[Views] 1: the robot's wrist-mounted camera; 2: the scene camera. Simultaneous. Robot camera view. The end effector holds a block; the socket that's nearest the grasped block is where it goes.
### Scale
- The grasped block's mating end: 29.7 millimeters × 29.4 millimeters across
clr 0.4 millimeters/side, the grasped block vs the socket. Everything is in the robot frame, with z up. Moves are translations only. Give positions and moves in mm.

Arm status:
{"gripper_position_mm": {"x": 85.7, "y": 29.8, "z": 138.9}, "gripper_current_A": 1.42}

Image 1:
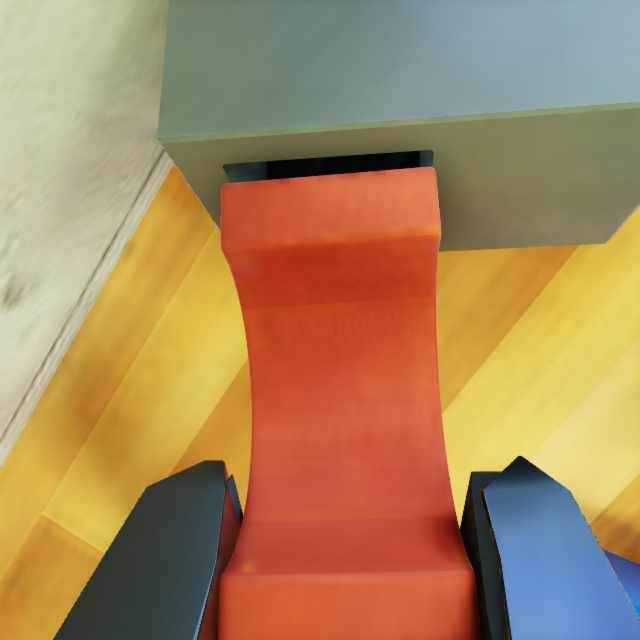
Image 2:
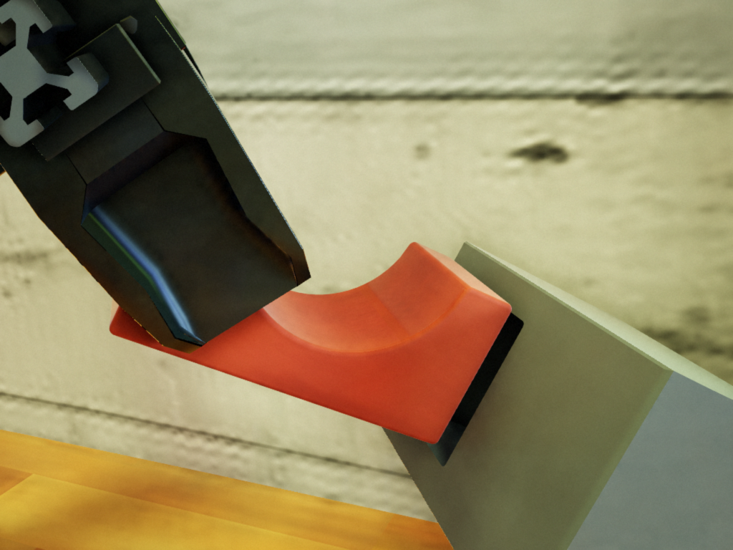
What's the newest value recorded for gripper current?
1.42 A
